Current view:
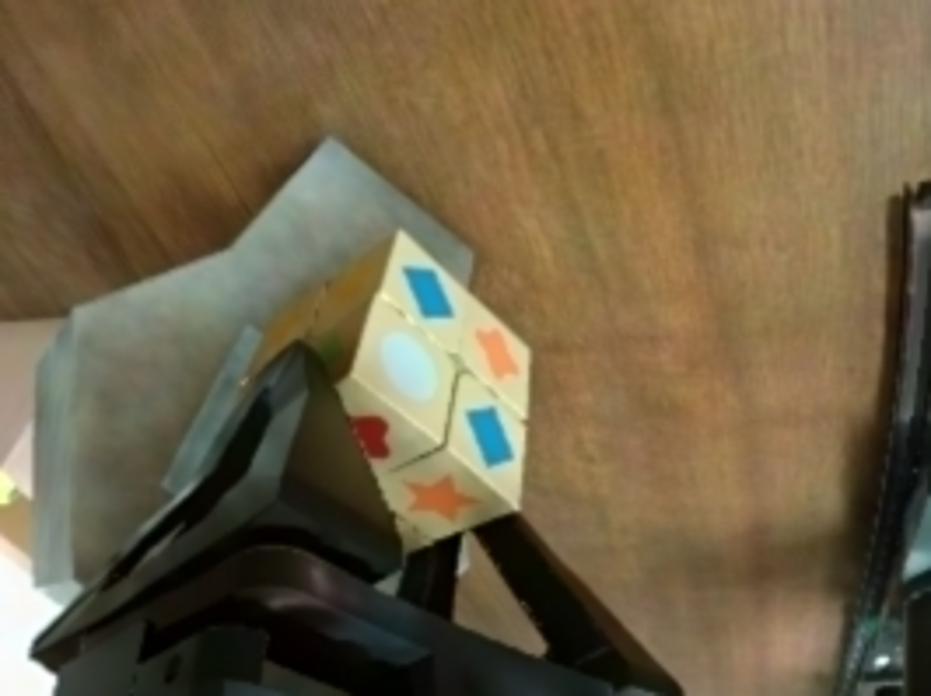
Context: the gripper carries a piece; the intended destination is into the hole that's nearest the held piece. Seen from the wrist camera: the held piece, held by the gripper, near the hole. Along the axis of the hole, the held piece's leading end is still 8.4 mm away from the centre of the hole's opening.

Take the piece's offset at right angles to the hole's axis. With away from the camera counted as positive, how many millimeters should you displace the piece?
-3 mm
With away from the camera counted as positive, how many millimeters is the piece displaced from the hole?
3 mm
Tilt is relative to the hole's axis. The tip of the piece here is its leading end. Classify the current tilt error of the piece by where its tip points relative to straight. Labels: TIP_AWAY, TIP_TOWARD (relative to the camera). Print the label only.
TIP_TOWARD
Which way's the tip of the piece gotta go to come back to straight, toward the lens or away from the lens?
Away
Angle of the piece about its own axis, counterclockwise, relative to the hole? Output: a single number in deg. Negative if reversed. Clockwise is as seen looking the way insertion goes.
-1
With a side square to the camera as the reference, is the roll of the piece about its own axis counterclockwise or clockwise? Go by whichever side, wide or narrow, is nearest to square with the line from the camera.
counterclockwise
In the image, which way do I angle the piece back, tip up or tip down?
Tip up
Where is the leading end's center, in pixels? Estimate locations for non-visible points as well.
(311, 442)
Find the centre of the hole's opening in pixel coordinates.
(287, 454)
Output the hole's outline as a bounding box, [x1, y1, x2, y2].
[159, 323, 393, 587]
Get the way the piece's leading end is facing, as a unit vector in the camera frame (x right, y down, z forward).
[-0.69, 0.52, 0.51]
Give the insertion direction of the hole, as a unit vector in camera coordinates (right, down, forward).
[-0.57, 0.46, 0.68]
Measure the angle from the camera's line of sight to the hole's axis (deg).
32 degrees
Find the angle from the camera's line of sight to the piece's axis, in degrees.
46 degrees
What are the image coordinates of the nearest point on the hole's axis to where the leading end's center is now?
(303, 446)
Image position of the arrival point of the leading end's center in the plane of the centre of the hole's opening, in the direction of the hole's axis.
(295, 449)
